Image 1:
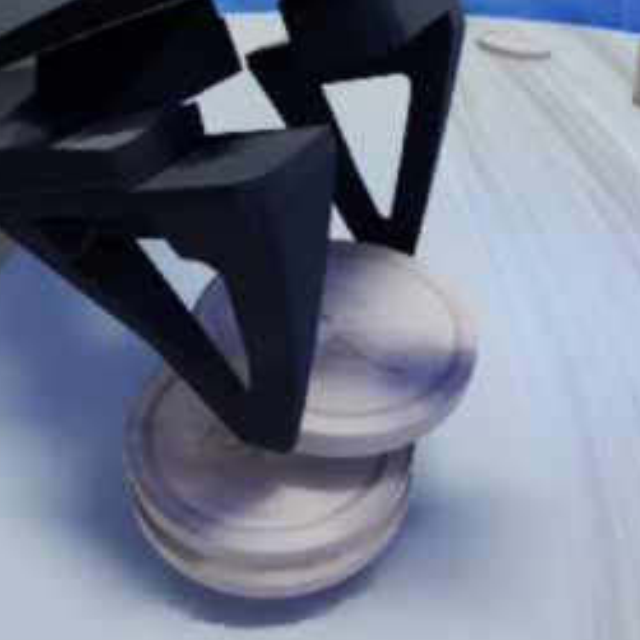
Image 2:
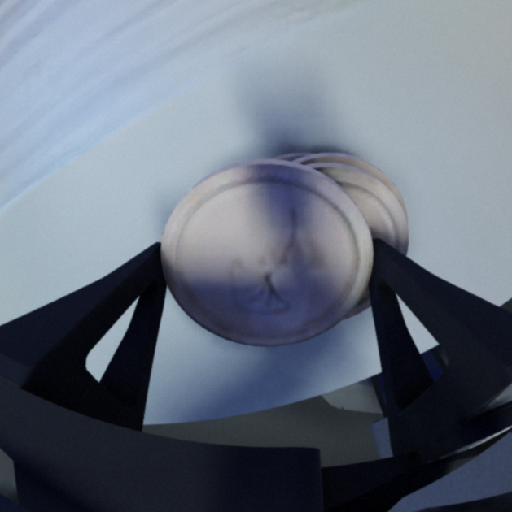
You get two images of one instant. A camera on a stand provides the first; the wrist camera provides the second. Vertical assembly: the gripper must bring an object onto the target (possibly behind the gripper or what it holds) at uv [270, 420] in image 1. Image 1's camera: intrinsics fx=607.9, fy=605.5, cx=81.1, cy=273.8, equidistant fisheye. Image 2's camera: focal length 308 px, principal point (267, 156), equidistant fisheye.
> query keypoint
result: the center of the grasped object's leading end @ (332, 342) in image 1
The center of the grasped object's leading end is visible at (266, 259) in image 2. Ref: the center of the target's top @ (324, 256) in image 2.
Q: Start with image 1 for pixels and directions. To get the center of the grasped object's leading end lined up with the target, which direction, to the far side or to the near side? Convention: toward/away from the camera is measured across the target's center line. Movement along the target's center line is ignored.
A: Near side

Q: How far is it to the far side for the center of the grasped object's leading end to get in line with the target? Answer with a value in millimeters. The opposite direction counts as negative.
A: -20

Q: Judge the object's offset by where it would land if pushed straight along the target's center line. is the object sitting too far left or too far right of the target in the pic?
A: too far right

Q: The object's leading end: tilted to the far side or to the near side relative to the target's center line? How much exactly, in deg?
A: Near side, 1°

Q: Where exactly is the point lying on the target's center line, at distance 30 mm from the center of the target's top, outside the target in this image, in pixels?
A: (272, 337)

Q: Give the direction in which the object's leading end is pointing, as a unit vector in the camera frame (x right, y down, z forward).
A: [0.19, 0.81, 0.56]

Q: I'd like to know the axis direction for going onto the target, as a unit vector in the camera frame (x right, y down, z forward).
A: [0.19, 0.80, 0.56]

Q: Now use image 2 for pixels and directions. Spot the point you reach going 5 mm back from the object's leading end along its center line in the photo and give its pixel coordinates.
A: (266, 266)

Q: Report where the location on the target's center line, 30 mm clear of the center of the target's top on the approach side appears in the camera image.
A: (338, 297)

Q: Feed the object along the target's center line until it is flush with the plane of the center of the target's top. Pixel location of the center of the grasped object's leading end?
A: (266, 247)

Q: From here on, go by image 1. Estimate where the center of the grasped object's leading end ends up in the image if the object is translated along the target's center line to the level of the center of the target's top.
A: (330, 370)
